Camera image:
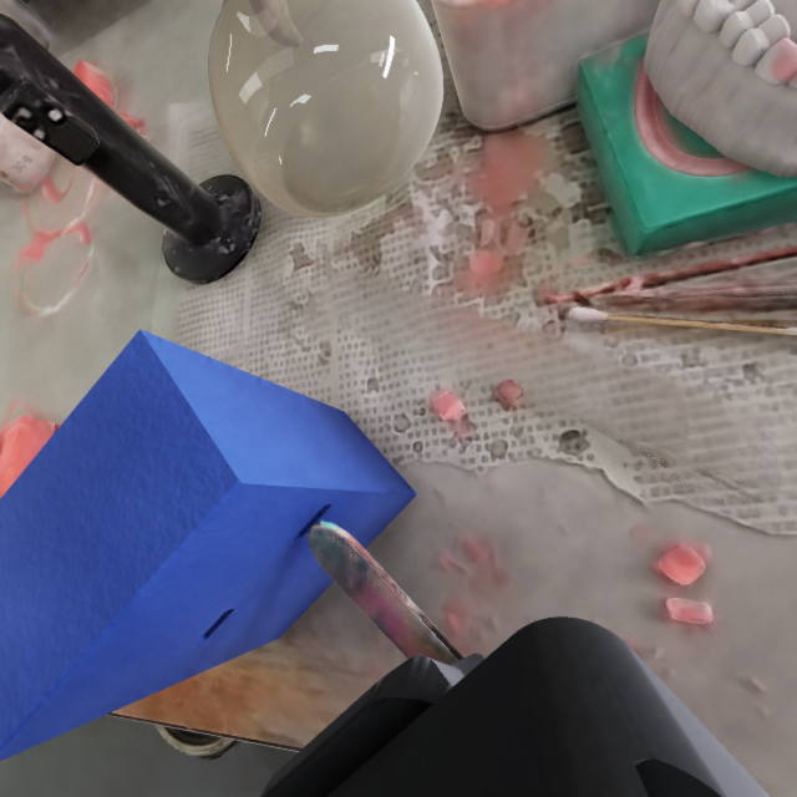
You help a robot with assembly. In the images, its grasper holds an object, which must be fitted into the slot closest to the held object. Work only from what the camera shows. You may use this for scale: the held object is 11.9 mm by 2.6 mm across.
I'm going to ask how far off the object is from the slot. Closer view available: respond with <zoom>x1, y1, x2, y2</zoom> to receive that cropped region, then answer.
<zoom>200, 440, 460, 700</zoom>
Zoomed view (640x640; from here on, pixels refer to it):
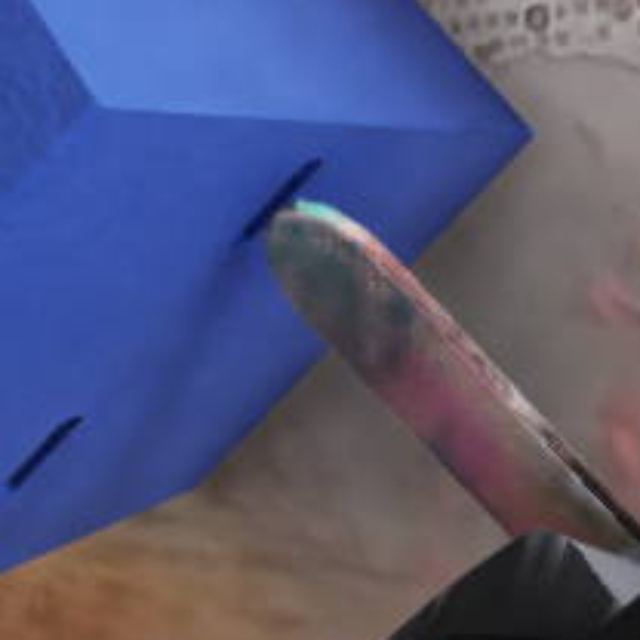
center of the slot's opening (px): (276,203)
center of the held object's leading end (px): (276,211)
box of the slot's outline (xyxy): [225, 159, 325, 248]
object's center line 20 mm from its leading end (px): (414,359)
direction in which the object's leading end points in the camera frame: [-0.69, -0.72, 0.06]
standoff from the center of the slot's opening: 1.6 mm
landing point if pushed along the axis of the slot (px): (267,198)
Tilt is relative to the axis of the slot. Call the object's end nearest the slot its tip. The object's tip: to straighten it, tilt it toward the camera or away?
Away, by 21.0°.
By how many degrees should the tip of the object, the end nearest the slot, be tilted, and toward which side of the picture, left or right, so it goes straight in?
6.9° to the right
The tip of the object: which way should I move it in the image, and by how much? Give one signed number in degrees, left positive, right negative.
-6.9°
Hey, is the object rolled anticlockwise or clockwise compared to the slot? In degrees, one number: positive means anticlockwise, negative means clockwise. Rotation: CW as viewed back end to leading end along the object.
13.6
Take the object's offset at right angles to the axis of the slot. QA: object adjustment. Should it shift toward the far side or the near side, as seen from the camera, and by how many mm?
Far side, 2.5 mm
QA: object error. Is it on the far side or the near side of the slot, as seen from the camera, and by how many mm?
Near side, 2.5 mm
